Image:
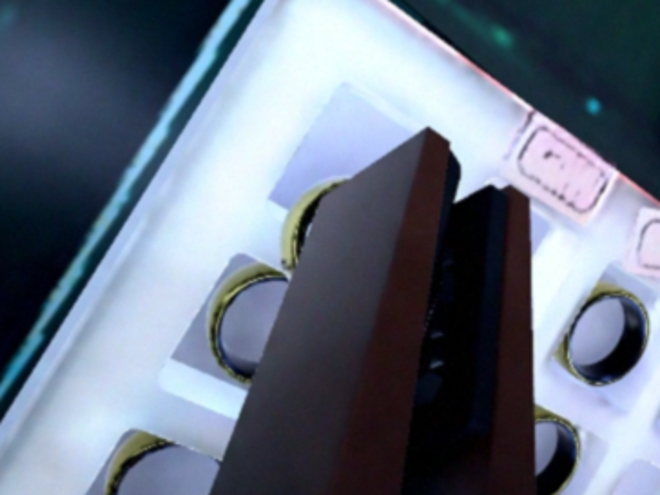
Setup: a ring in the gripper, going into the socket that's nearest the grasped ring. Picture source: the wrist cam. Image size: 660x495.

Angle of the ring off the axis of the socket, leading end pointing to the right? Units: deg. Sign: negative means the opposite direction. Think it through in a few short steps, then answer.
Leading end at (341, 240)
10 mm back along its center line: (365, 250)
If it were straight, that would be at (358, 257)
The difference has a component of 7.9 px to the right
At about 5.86 px/mm, that's 7.9 / 5.86 = 1.3 mm
Its back end leans asin(1.3 / 10) = 7° that way, so its leading end points to the left
Answer: -7
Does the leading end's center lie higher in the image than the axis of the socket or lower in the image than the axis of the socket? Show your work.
Leading end at (341, 240), socket at (365, 179)
Gap along the axis ≈ 3.9 mm
Pushed straight in, it lands at (336, 235)
Its miss has a component of 52.6 px toward the bottom of the picture
Scale that way ≈ 5.33 px/mm
Offset = 52.6 / 5.33 = 9.9 mm
Answer: Lower
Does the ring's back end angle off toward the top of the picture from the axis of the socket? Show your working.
Leading end at (341, 240)
10 mm back along its center line: (365, 250)
If it were straight, that would be at (358, 257)
The difference has a component of 6.1 px toward the top of the picture
At about 5.85 px/mm, that's 6.1 / 5.85 = 1.0 mm
Its back end leans asin(1.0 / 10) = 6° that way, so its leading end points toward the bottom of the picture
Answer: Yes
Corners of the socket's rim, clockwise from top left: (343, 75), (460, 153), (385, 276), (262, 208)
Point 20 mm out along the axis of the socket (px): (403, 204)
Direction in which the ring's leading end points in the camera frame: [-0.46, -0.06, 0.89]
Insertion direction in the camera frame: [-0.34, -0.18, 0.92]
